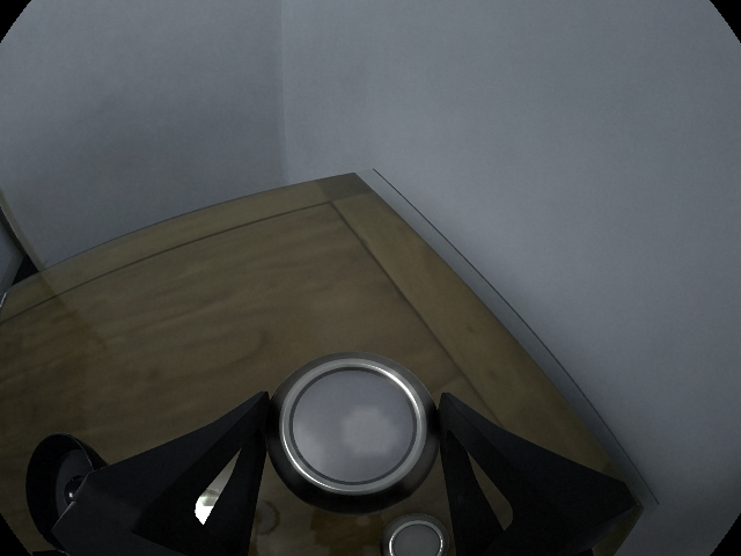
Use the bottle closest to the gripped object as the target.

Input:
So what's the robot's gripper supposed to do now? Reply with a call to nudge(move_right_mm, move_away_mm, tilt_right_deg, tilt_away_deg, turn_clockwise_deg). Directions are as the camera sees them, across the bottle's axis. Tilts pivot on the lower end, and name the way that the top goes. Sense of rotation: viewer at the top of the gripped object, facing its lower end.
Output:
nudge(-4.3, 3.7, 1, 0, 0)
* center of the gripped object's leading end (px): [352, 431]
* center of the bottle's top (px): [341, 423]
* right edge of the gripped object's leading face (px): [437, 428]
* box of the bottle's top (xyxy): [263, 355, 418, 500]
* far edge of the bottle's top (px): [342, 355]
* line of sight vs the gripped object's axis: 15°
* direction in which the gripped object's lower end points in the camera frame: [-0.05, 0.69, 0.72]
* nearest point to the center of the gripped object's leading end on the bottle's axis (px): [341, 422]
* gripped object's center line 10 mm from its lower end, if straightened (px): [353, 424]
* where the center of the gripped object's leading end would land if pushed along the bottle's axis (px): [352, 432]
